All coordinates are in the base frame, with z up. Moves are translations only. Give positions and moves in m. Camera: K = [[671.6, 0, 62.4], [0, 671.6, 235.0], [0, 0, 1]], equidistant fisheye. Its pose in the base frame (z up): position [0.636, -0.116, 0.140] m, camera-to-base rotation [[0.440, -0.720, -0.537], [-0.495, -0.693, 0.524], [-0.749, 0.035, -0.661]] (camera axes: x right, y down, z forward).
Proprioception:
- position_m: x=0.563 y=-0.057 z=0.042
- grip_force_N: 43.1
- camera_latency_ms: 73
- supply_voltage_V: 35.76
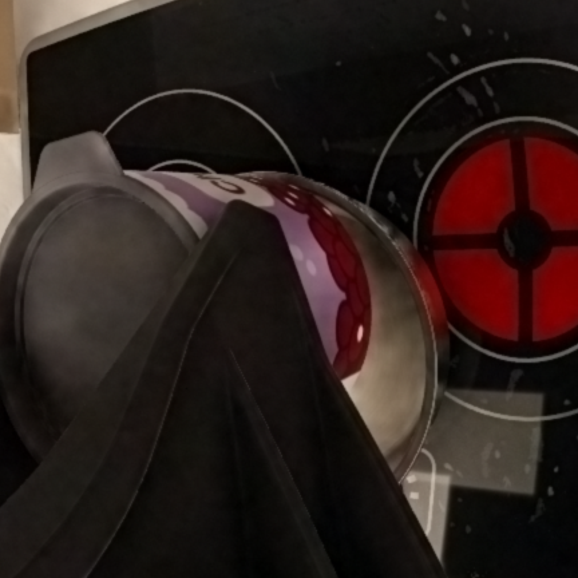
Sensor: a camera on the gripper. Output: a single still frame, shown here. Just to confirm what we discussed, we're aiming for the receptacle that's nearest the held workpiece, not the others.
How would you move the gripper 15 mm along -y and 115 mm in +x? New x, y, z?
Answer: x=0.678 y=-0.072 z=0.042
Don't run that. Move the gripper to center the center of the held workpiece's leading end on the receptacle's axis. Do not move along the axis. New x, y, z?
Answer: x=0.548 y=-0.064 z=0.042
